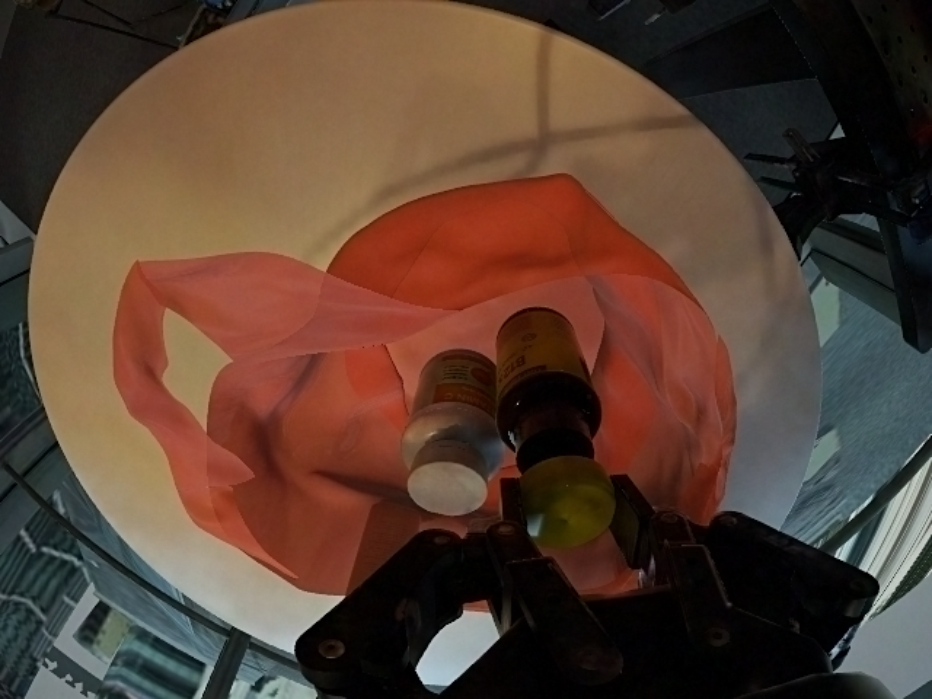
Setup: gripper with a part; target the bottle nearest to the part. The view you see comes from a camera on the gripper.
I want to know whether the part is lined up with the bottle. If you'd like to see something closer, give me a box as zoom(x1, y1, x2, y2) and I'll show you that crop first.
zoom(480, 400, 660, 580)
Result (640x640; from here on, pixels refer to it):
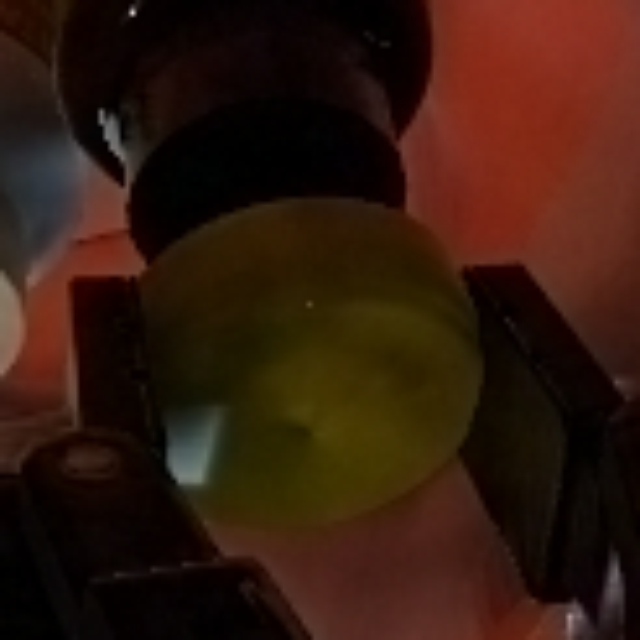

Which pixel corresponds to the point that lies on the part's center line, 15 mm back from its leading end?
(311, 429)

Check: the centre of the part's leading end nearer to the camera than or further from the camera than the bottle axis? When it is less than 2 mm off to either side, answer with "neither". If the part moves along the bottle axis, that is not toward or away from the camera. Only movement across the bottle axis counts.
Further

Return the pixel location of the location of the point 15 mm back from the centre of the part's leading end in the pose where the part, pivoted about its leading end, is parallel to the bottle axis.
(303, 432)

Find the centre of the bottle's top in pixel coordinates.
(267, 207)

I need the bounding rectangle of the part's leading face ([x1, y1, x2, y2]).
[112, 196, 461, 443]

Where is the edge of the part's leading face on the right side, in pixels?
(462, 291)

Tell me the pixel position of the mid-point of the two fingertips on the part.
(291, 349)

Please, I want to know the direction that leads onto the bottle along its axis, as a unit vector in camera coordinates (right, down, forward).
[0.06, -0.47, 0.88]

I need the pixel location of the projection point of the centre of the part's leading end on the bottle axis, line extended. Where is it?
(279, 287)

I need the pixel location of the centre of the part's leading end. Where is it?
(289, 329)

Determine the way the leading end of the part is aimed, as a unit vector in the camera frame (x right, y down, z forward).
[0.01, -0.45, 0.89]

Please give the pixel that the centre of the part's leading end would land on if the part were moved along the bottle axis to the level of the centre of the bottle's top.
(277, 249)

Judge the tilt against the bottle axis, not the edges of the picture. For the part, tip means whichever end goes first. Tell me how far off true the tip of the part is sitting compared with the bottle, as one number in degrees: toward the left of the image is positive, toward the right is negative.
3°
